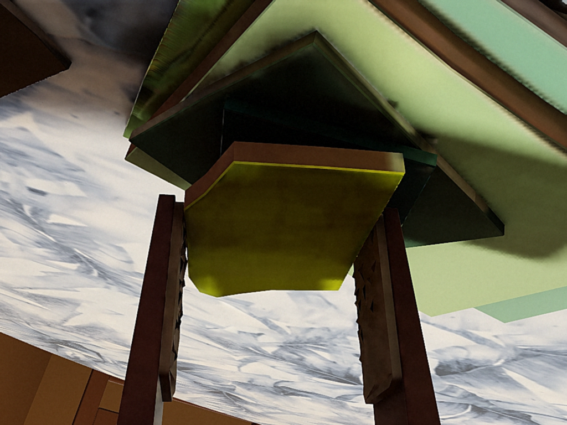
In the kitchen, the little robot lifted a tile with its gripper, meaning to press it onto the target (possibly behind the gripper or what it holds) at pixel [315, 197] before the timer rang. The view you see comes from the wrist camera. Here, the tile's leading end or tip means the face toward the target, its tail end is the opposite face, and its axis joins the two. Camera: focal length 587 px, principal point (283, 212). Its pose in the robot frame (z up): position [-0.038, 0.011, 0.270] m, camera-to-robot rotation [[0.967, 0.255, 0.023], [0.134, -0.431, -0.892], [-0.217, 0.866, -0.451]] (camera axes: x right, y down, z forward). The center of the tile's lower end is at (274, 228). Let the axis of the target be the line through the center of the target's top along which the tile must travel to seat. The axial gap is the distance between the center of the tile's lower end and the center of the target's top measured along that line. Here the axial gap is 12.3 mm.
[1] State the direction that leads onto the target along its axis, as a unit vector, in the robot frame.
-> [0.00, 0.00, -1.00]
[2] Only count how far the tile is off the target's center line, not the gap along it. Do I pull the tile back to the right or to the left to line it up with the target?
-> right
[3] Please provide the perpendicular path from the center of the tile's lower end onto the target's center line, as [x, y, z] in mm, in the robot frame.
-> [8.2, -1.5, 0.0]
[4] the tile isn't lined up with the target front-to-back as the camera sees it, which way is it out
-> forward, toward the camera
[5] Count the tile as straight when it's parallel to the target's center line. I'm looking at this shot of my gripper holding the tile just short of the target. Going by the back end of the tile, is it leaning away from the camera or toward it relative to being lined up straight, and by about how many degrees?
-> Toward the camera, 3°
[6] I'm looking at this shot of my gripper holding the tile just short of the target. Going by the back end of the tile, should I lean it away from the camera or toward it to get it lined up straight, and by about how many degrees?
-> Away from the camera, 3°
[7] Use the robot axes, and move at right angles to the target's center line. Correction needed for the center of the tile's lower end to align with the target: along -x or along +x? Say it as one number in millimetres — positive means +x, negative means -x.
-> +8.2
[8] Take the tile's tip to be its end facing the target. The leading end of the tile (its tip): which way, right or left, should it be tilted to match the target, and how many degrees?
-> Right, 13°
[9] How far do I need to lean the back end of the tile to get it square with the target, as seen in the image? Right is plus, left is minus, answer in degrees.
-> -13°
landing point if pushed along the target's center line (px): (285, 186)
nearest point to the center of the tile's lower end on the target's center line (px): (305, 239)
